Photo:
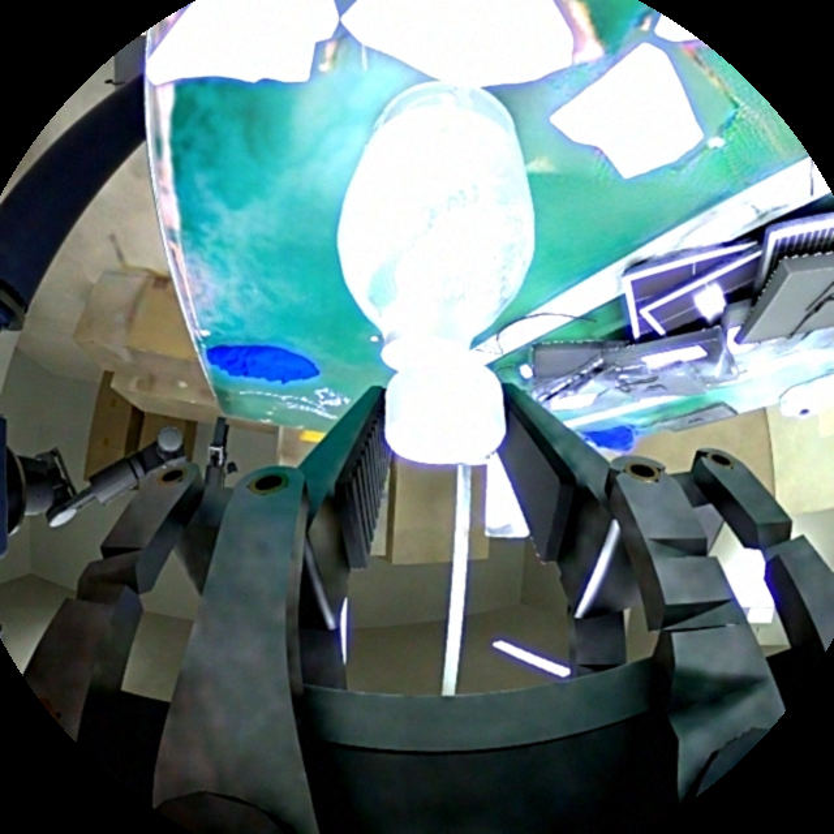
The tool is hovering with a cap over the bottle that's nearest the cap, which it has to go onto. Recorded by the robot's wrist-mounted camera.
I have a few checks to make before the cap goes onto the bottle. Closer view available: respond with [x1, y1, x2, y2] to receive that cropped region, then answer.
[340, 270, 550, 480]
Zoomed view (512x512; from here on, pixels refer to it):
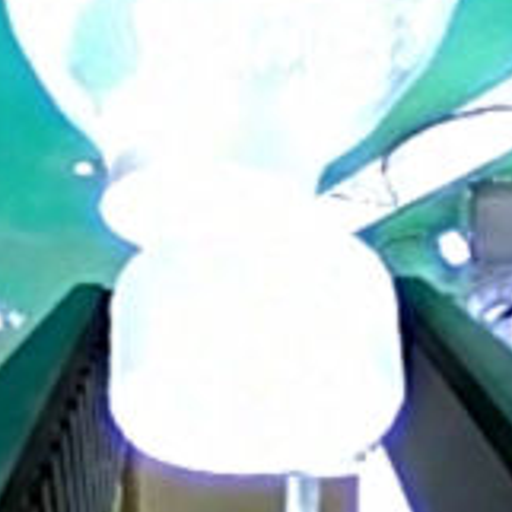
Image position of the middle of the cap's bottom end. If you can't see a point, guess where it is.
[252, 301]
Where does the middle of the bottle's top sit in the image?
[208, 216]
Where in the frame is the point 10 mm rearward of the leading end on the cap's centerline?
[255, 370]
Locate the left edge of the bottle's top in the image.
[103, 213]
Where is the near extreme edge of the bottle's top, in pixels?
[207, 163]
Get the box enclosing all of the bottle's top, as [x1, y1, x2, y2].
[103, 164, 314, 256]
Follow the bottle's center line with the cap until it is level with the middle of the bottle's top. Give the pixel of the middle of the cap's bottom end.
[255, 199]
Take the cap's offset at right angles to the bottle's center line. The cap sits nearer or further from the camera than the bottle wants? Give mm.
Nearer, 6 mm.
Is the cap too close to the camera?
Yes.
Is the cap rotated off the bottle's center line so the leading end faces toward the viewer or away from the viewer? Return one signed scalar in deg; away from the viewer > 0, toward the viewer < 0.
+13
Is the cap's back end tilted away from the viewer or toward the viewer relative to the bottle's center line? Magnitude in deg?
13° toward
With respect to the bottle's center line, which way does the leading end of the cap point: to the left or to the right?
Left
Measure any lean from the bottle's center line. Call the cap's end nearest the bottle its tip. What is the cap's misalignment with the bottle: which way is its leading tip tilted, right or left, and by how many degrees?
Left, 3 degrees
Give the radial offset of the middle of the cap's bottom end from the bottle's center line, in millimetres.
9
